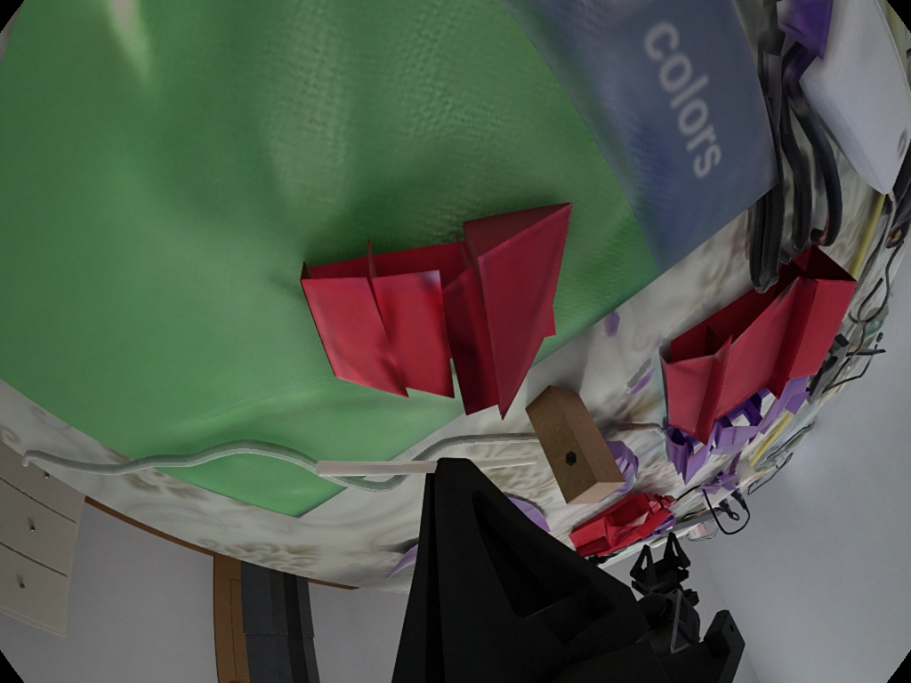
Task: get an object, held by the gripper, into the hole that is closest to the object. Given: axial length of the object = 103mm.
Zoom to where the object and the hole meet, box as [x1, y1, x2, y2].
[480, 400, 610, 530]
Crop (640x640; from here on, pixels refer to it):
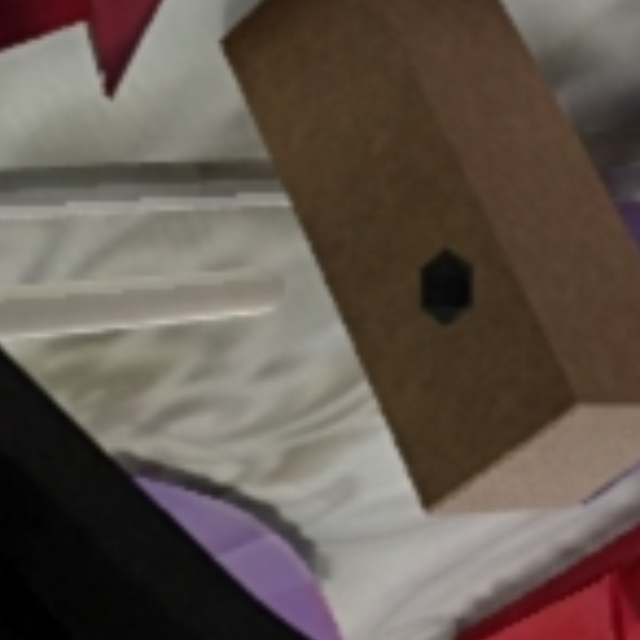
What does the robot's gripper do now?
Swing the object's back end 6 deg up in the image and 10 deg away from the camera, pivoting on its leading end. Shift the object 2 mm up in the image and 9 mm towards the camera. Then slide it straight in.
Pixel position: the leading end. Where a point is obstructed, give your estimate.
[270, 289]
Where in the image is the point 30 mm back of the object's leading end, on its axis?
[65, 308]
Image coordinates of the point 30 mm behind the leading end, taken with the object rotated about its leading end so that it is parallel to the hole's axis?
[25, 260]
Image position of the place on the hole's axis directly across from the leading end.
[351, 277]
